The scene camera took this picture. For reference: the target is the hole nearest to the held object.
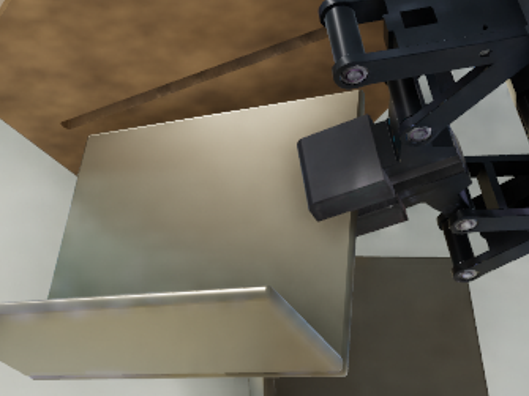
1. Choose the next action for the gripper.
Swing the held object's rear end 11° to the right, pivoting on its leading end. Shift the held object 6.6 mm to the left. Then guide it straight in.
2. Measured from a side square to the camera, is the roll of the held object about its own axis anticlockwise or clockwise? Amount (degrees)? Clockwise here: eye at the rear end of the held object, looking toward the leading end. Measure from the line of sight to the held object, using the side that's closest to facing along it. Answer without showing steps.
anticlockwise, 32°
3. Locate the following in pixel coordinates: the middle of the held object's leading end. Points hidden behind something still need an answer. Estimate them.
(215, 115)
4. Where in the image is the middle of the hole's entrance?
(188, 81)
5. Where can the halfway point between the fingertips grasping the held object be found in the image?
(307, 196)
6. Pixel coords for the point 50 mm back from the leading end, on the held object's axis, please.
(186, 293)
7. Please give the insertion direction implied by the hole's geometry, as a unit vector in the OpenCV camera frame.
[-0.04, -0.85, 0.53]
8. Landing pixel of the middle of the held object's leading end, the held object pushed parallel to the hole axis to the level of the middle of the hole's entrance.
(213, 81)
